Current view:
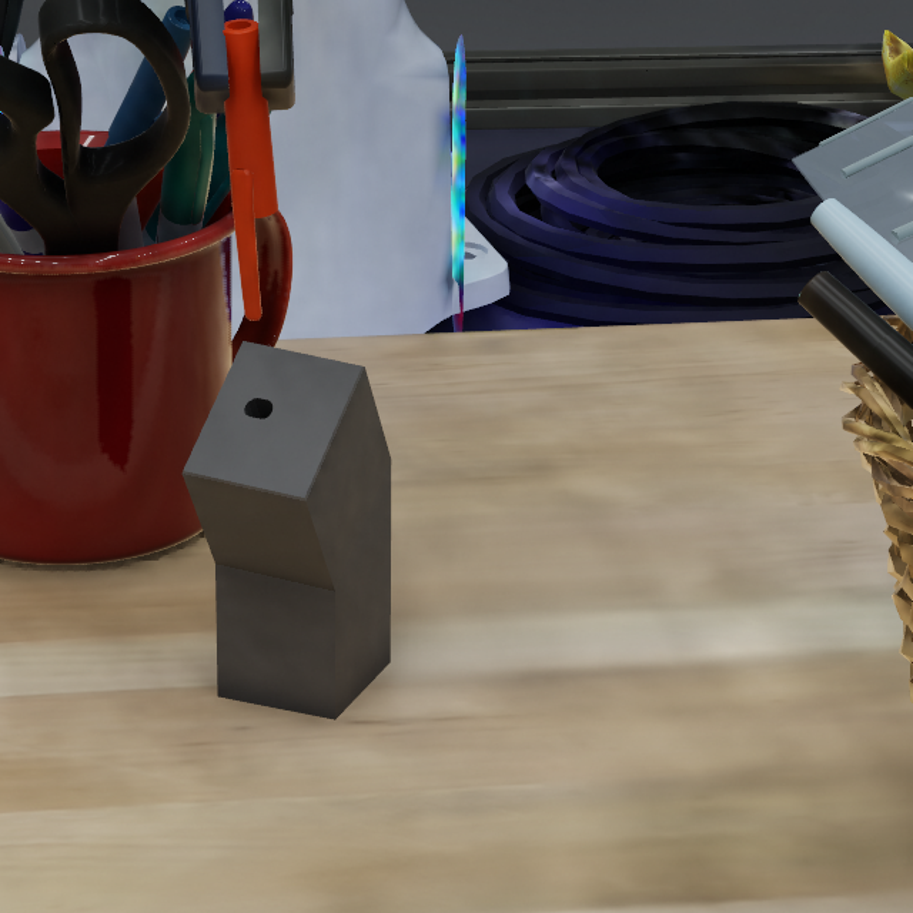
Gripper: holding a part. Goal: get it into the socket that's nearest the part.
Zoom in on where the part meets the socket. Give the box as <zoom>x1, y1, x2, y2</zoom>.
<zoom>70, 170, 360, 460</zoom>
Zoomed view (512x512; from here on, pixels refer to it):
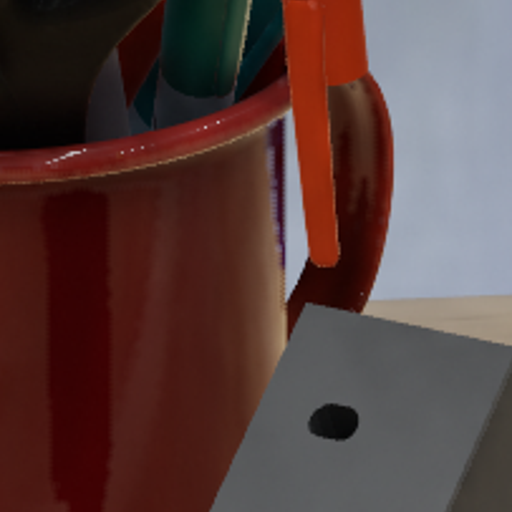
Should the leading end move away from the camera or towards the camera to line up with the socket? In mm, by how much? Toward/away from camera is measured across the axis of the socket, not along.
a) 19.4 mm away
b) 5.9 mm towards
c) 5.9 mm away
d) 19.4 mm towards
b
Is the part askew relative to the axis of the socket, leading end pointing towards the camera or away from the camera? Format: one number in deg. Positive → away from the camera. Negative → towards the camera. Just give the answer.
-27
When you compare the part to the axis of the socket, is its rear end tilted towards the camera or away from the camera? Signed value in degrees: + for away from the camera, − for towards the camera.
27
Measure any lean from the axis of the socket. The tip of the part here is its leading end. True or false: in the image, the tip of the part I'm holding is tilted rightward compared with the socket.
False
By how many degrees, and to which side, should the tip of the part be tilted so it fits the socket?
12° to the right
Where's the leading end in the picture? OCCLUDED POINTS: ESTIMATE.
(325,266)
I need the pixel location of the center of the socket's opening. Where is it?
(334,421)
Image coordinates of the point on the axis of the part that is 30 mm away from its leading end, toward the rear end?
(304,32)
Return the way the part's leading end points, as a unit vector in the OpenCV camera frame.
[0.06, 0.89, 0.44]
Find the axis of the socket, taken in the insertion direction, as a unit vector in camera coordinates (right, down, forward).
[0.14, 0.56, 0.82]
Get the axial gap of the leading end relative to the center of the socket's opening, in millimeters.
22.0 mm
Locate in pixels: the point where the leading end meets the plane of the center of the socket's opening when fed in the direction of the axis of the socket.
(359,372)
